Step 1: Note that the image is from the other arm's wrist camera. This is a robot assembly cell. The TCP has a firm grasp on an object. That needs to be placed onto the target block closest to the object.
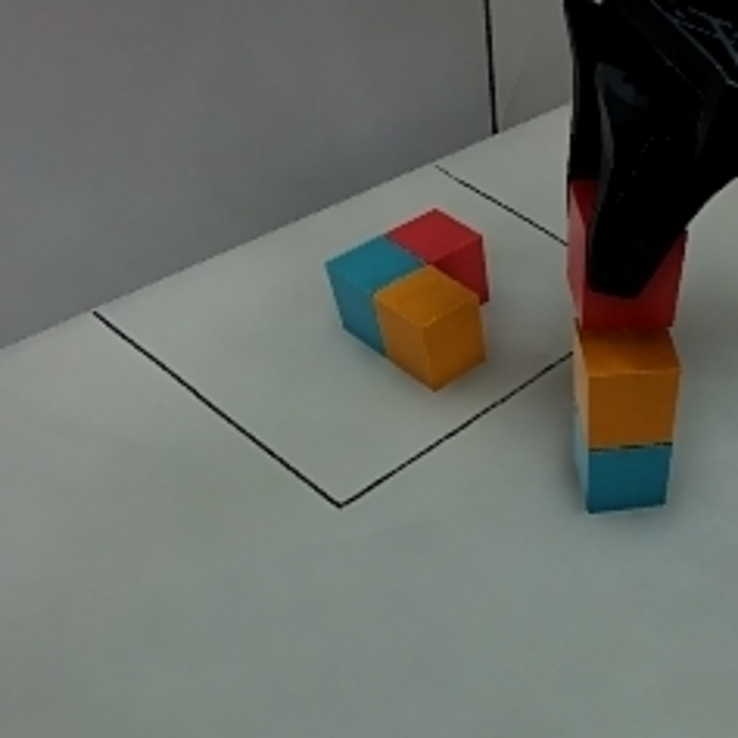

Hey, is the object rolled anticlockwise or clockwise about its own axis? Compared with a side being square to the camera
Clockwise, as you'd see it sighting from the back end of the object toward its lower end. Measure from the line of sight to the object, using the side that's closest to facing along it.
anticlockwise
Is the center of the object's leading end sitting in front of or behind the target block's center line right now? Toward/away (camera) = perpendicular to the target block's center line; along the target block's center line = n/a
behind
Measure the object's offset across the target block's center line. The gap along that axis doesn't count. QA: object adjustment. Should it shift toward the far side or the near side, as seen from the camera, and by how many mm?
Near side, 22 mm
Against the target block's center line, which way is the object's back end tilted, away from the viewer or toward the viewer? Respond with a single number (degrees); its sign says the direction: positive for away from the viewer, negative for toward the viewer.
1.6
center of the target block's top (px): (626, 341)
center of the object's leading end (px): (618, 302)
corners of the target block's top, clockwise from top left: (572, 315), (662, 309), (682, 368), (587, 376)
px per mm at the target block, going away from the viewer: 1.5
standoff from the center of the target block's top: 4 mm
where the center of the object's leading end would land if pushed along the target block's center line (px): (618, 309)
